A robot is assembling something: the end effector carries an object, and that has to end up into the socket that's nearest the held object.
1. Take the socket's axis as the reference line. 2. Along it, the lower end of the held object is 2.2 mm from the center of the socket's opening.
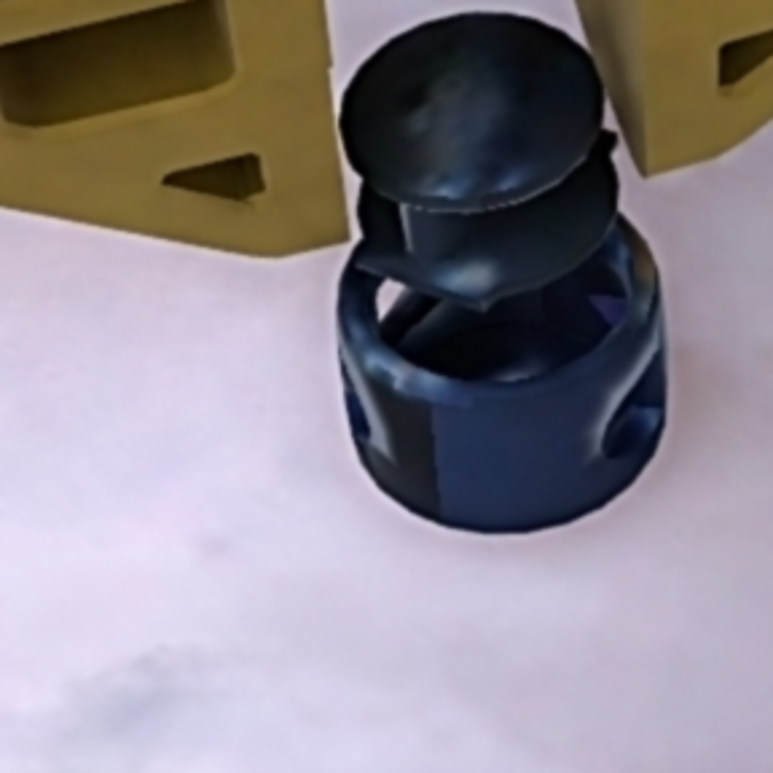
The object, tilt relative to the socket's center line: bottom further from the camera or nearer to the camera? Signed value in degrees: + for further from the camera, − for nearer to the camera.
1

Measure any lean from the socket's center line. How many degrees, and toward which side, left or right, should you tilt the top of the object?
4 degrees, right

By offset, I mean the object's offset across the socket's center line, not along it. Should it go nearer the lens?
Yes

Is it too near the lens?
No
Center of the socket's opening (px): [497, 281]
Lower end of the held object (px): [489, 207]
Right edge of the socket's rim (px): [631, 269]
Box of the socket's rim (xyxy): [365, 189, 630, 378]
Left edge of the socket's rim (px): [363, 293]
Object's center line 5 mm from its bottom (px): [476, 135]
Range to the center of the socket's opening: 21.8 cm
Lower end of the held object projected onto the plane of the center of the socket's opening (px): [492, 239]
